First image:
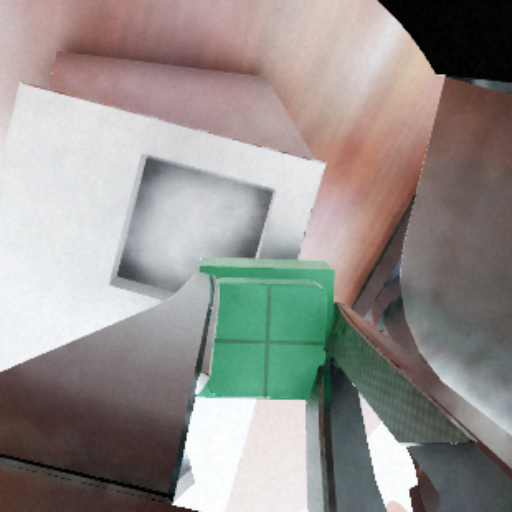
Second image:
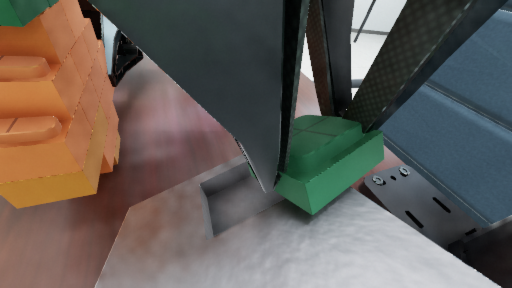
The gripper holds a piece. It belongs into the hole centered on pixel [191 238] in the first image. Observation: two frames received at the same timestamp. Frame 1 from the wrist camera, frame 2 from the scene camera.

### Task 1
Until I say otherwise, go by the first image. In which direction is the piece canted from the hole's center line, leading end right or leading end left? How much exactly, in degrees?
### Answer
Left, 4°
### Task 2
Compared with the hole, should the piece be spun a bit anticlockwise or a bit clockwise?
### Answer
clockwise
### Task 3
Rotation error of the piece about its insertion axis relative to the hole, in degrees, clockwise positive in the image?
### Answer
-13
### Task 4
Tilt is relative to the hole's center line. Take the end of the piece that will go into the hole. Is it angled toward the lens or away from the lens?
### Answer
Away from the lens
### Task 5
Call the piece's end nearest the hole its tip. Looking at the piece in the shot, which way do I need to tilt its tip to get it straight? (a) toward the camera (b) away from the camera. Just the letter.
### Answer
a
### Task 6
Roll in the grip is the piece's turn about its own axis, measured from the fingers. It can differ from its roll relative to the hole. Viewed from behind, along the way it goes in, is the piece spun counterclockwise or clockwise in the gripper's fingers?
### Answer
counterclockwise
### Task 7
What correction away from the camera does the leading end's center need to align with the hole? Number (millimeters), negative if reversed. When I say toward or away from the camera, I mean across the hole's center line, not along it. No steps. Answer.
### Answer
-17.6
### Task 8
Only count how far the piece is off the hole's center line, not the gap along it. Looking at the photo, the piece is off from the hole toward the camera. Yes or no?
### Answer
No
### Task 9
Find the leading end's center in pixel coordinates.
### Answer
(260, 320)
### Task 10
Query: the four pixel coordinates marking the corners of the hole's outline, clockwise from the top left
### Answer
(141, 153), (277, 189), (240, 322), (108, 285)
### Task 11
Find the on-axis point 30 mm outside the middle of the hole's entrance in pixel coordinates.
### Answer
(175, 268)
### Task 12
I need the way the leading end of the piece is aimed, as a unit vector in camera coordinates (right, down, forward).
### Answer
[-0.01, -0.06, 1.00]
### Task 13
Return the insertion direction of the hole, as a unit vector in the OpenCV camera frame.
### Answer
[0.06, -0.08, 0.99]
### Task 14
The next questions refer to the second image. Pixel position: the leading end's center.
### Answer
(311, 168)
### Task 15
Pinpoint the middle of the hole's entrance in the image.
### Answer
(244, 185)
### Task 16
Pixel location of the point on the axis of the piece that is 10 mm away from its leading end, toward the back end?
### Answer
(305, 141)
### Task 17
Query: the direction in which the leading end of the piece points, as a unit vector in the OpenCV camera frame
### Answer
[0.28, 0.89, 0.35]
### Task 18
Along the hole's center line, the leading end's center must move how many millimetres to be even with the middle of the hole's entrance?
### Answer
3.5 mm
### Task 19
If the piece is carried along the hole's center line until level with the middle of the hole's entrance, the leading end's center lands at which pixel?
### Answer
(313, 176)
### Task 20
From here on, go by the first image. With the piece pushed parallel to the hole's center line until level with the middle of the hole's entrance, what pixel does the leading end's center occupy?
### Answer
(260, 315)
